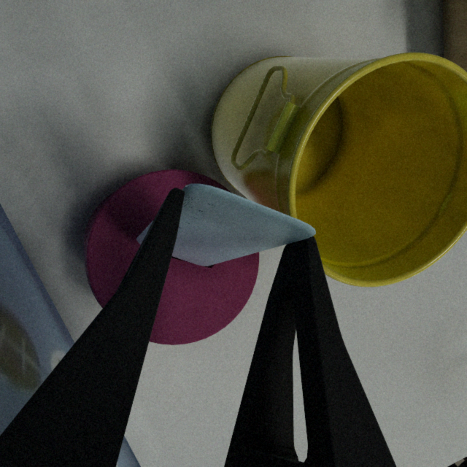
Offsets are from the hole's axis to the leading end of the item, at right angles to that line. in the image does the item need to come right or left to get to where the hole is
right
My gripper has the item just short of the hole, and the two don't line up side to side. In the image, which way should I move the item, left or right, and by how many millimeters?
Right, 5.3 mm
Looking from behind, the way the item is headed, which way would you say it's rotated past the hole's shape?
Clockwise.
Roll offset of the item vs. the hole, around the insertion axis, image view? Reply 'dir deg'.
cw 4
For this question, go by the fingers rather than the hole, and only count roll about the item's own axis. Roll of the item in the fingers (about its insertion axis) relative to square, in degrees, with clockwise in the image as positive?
2°
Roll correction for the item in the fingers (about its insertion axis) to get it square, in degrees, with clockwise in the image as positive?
-2°
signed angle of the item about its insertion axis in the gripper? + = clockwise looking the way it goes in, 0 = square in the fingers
+2°
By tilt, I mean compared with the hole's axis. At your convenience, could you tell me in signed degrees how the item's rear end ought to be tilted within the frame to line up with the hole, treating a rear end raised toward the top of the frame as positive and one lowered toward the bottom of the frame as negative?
-4°
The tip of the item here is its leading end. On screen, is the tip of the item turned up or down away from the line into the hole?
down
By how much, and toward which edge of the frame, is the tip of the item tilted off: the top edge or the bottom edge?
4° toward the bottom edge
